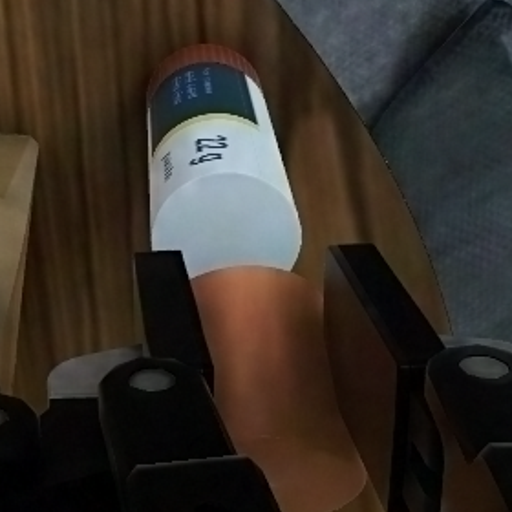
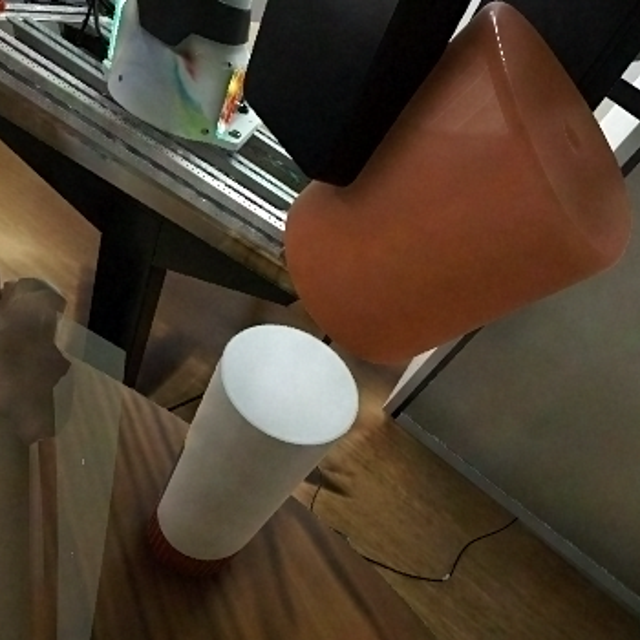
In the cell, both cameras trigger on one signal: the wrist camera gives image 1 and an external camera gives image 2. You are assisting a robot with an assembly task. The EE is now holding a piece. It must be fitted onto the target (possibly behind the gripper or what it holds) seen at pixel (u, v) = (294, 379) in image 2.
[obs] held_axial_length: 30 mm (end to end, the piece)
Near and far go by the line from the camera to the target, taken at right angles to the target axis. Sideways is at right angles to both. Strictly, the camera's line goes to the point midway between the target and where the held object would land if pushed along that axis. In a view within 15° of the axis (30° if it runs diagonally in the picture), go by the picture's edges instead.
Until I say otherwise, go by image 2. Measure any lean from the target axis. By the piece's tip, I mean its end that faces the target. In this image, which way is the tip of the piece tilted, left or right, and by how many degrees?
Left, 19 degrees
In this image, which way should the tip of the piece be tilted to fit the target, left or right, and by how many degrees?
Right, 19 degrees
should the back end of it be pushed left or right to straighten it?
left
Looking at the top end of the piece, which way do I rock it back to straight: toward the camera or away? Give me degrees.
Away from the camera, 11°
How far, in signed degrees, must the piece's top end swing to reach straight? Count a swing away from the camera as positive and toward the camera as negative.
+11°
